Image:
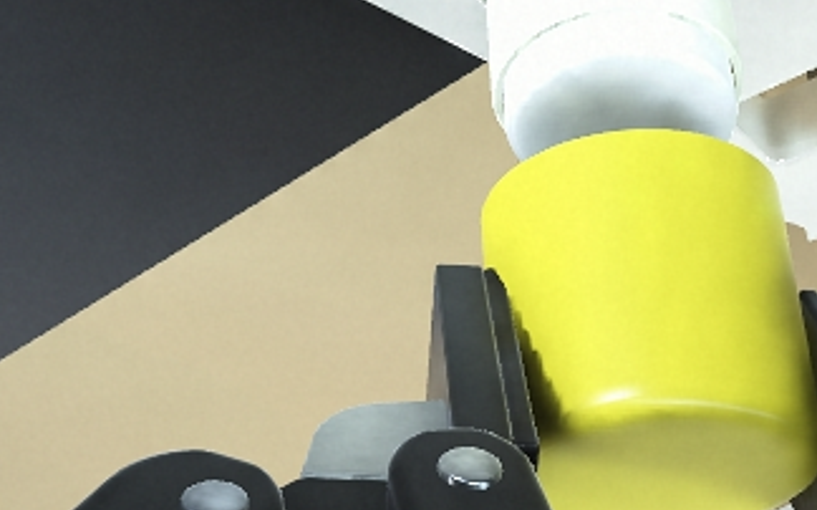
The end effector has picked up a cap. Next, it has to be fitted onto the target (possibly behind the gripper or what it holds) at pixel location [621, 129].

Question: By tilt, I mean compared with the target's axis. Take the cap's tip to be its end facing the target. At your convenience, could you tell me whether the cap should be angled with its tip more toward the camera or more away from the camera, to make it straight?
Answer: Away
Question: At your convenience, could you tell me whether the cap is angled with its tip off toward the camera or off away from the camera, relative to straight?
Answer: Toward
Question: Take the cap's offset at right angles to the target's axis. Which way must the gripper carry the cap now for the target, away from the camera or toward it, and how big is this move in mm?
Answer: Toward the camera, 5.5 mm.
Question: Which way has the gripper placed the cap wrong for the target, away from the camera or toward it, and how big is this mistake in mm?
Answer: Away from the camera, 5.5 mm.
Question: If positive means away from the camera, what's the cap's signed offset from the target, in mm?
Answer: +5.5 mm
